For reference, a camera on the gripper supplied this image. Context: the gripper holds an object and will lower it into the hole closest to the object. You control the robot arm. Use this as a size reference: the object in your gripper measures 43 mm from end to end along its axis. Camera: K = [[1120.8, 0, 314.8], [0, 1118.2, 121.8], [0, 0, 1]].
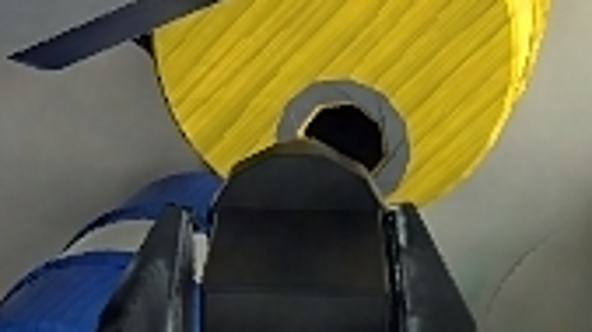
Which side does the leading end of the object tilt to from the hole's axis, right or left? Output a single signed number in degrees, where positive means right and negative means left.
-14.2

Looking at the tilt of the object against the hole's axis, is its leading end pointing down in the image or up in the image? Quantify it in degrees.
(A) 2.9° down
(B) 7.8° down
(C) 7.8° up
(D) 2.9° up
D

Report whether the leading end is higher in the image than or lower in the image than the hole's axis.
higher

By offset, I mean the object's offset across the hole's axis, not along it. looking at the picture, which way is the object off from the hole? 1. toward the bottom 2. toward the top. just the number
2
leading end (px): (301, 168)
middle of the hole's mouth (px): (342, 145)
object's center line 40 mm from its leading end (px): (294, 308)
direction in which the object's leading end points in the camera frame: [0.01, -0.33, 0.94]
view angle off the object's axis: 21.9°
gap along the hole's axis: 24.0 mm
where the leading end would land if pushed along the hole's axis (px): (340, 121)
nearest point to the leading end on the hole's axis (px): (303, 195)
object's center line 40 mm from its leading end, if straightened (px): (203, 285)
